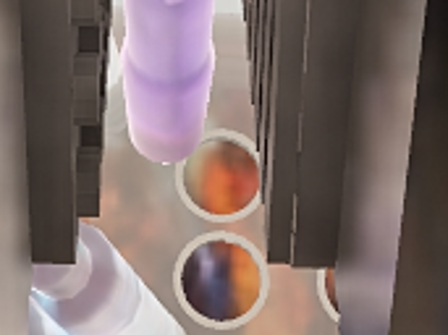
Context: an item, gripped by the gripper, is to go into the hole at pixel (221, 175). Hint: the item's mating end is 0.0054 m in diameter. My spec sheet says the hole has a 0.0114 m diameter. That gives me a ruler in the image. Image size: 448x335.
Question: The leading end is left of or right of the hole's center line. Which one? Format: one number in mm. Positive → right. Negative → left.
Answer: -8
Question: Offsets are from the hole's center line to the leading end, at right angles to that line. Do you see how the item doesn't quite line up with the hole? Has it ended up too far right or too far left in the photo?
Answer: It's ended up too far left.
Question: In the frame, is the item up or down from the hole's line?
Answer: It's up from the line in the frame.
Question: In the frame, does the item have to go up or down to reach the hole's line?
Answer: It has to go down in the frame.
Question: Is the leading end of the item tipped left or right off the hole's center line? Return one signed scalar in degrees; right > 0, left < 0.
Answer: -1
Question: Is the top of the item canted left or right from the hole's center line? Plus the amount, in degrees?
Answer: 1° right
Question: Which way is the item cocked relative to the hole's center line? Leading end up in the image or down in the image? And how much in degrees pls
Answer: 6° down
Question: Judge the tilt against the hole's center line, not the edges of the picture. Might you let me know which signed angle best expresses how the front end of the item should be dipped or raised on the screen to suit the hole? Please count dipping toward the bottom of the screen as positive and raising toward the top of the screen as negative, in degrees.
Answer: -6°
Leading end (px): (165, 160)
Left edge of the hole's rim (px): (182, 175)
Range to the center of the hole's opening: 21.1 cm
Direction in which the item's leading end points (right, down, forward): [0.03, 0.44, 0.90]
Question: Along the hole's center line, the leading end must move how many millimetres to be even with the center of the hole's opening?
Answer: Can't tell exactly from nearly end-on: probably 0 to 6 mm. A side view would settle it.
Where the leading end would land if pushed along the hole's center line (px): (165, 161)
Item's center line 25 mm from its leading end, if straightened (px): (164, 126)
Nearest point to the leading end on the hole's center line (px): (221, 174)
